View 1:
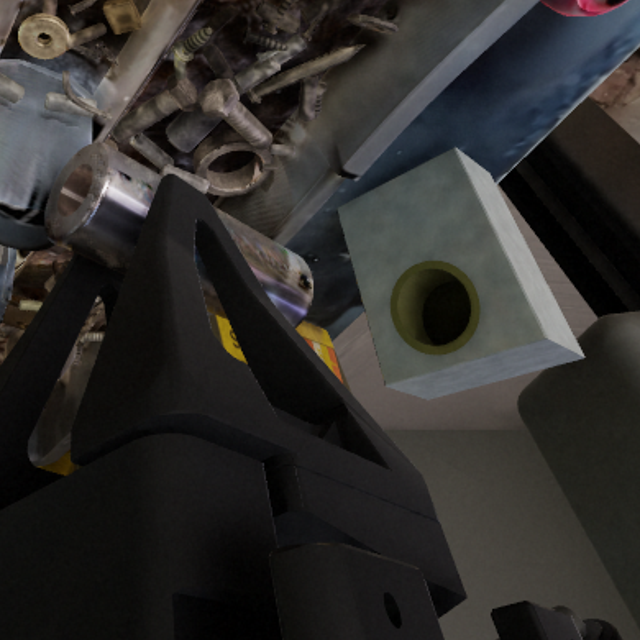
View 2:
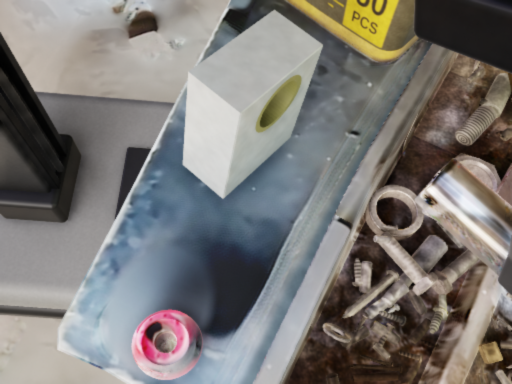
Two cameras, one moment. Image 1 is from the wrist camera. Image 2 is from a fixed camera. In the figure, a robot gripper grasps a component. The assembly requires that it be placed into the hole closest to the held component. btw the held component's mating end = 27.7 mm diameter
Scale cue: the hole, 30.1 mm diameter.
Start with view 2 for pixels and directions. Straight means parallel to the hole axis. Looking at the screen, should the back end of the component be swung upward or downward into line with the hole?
upward

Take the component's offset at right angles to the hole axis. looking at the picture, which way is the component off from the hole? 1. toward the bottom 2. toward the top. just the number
2

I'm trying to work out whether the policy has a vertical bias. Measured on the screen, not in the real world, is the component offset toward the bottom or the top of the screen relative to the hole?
Top

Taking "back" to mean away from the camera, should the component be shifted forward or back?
back
